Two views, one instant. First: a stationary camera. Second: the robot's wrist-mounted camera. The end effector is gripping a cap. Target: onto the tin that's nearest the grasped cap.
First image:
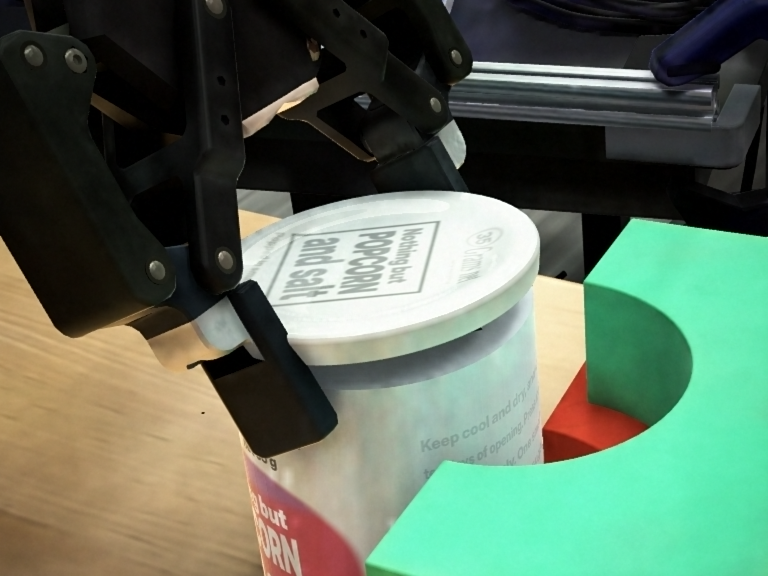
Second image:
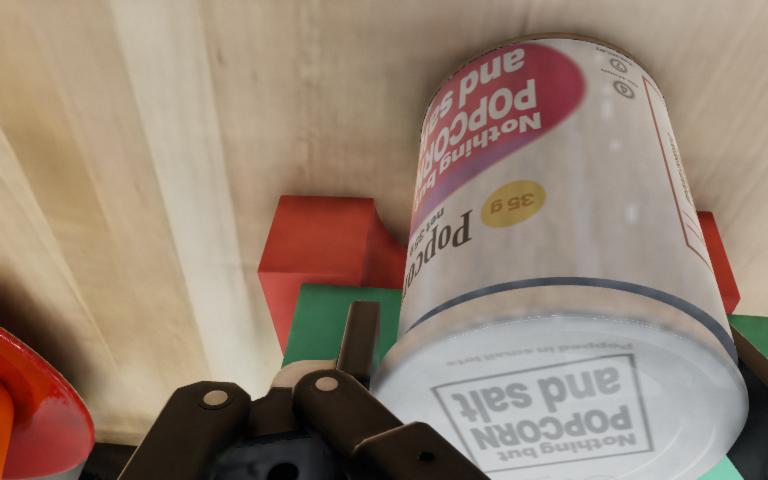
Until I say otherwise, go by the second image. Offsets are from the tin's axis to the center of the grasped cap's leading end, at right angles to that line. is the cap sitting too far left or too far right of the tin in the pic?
too far left
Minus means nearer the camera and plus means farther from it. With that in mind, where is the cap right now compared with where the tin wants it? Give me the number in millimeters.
+0.9 mm
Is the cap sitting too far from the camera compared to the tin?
Yes
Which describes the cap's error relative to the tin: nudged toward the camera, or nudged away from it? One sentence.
It's nudged away from the camera.
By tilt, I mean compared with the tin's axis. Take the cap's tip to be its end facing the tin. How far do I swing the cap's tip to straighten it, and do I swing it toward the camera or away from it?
5.3°, toward the camera
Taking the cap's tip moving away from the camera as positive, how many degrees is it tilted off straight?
5.3°
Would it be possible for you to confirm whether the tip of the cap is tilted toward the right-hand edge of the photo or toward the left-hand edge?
It is tilted toward the left-hand edge.
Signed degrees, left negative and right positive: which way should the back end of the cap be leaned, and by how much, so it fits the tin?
-4.0°
